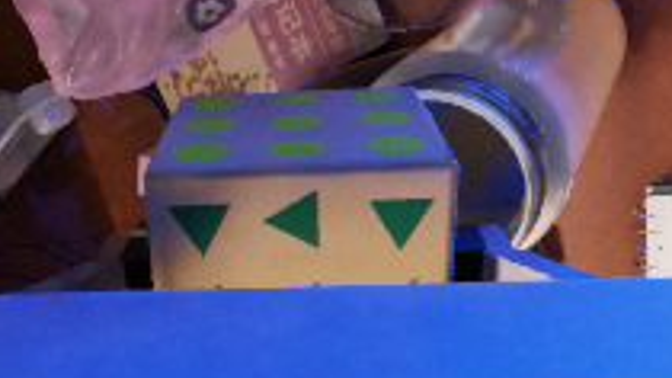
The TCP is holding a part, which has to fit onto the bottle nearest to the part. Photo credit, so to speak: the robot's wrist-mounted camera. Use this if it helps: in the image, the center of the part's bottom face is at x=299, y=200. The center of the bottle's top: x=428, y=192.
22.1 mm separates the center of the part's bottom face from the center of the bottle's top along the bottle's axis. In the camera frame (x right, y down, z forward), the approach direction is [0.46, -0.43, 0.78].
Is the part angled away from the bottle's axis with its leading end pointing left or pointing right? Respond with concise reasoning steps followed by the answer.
Leading end at x=299, y=200
30 mm back along its center line: x=300, y=248
If it were straight, that would be at x=245, y=247
The difference has a component of 51.1 px right
At about 4.06 px/mm, that's 51.1 / 4.06 = 12.6 mm
Its back end leans asin(12.6 / 30) = 25° that way, so its leading end points left
Answer: Left

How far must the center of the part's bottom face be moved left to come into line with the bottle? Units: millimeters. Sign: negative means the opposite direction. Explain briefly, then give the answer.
Leading end at x=299, y=200, bottle at x=428, y=192
Gap along the axis ≈ 22.1 mm
Pushed straight on, it lands at x=332, y=171
Its miss has a component of 98.5 px left
Scale that way ≈ 3.54 px/mm
Offset = 98.5 / 3.54 = 27.8 mm
Answer: -27.8

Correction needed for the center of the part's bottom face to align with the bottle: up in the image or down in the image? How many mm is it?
Down, 0.8 mm
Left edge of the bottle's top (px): x=334, y=174
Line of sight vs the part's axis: 21 degrees
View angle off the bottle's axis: 27 degrees
